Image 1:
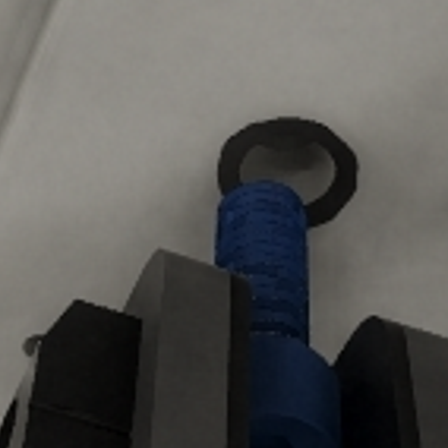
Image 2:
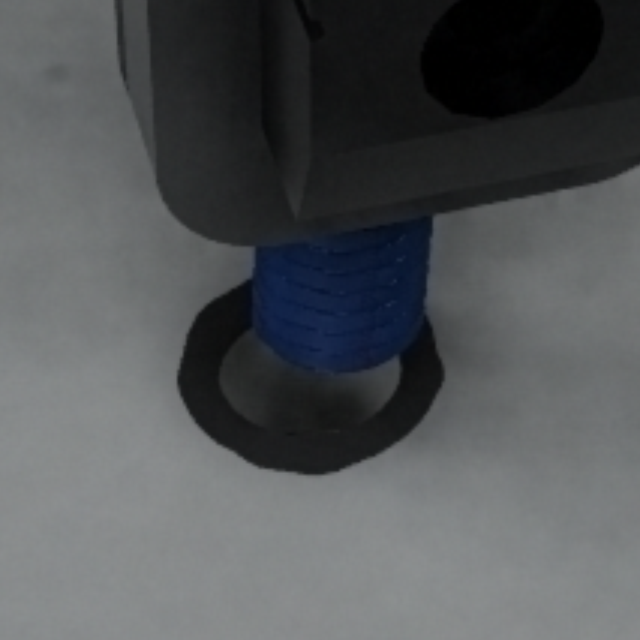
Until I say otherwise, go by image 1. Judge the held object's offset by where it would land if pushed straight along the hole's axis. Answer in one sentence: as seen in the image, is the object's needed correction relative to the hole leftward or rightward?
Its needed correction is rightward.
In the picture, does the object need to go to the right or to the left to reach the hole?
It needs to go to the right.
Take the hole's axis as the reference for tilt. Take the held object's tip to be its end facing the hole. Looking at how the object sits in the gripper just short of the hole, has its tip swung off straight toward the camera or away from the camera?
Its tip has swung 4° toward the camera.
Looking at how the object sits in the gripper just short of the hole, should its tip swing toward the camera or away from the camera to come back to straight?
Its tip should swing 4° away from the camera.
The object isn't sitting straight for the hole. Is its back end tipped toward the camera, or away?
Away
